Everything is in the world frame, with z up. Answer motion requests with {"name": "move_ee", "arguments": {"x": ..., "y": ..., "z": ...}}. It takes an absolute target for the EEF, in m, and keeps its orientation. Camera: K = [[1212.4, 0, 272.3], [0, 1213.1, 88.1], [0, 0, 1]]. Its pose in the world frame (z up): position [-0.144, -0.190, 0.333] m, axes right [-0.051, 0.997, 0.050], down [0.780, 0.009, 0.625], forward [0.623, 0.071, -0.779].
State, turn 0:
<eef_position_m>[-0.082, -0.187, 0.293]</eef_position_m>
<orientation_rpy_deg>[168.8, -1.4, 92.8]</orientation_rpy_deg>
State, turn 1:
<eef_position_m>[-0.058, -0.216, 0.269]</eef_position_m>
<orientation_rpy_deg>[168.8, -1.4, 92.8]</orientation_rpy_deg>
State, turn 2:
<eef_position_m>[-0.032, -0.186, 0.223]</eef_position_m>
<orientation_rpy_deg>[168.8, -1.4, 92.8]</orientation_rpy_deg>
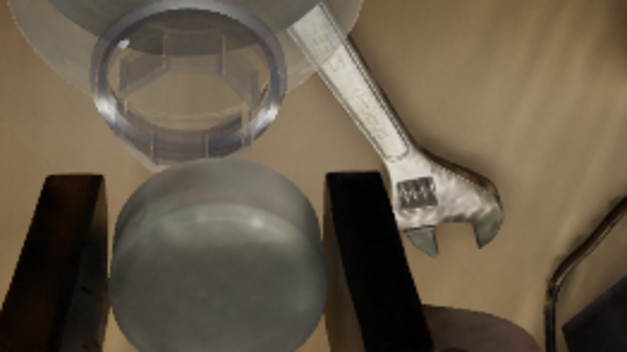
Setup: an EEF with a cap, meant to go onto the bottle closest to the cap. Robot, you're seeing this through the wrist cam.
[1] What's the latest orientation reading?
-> [168.8, -1.4, 92.8]
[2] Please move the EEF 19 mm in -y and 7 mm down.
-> {"name": "move_ee", "arguments": {"x": -0.032, "y": -0.205, "z": 0.216}}
